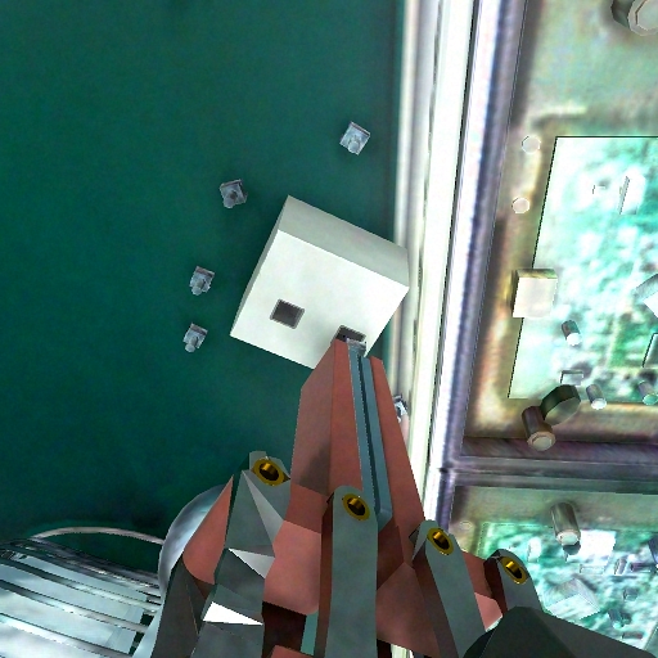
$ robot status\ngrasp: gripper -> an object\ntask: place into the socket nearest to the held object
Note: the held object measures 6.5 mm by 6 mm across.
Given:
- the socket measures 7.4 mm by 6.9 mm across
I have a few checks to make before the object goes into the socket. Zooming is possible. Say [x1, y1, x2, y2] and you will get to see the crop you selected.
[290, 270, 420, 400]
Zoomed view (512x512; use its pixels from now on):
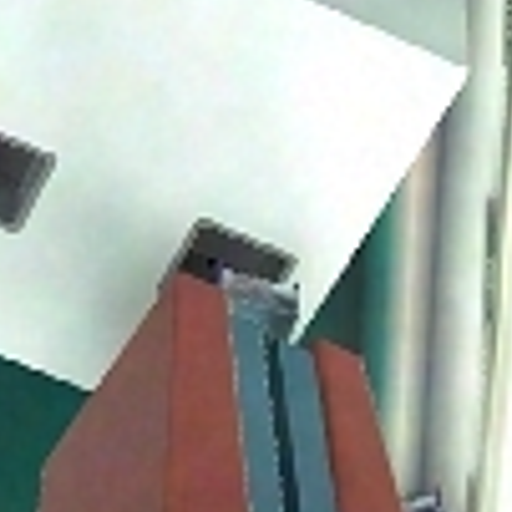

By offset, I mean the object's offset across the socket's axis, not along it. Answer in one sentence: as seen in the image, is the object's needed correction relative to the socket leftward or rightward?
Its needed correction is leftward.

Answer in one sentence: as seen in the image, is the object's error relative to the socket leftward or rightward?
Its error is rightward.

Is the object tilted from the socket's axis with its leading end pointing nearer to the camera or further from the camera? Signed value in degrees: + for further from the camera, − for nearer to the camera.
+2

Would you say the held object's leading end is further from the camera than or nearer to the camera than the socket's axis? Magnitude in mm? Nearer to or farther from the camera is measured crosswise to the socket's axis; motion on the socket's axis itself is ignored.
nearer, 0.3 mm

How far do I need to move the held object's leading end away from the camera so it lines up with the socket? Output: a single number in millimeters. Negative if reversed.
+0.3

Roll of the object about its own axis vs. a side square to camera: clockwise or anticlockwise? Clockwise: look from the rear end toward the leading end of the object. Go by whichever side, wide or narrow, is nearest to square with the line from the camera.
clockwise
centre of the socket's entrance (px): (227, 274)
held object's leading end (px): (245, 298)
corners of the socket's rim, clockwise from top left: (203, 224), (289, 260), (250, 323), (165, 288)
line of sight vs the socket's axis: 36 deg
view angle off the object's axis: 35 deg
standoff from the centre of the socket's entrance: 3.3 mm
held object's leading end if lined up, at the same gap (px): (225, 300)
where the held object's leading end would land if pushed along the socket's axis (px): (247, 272)
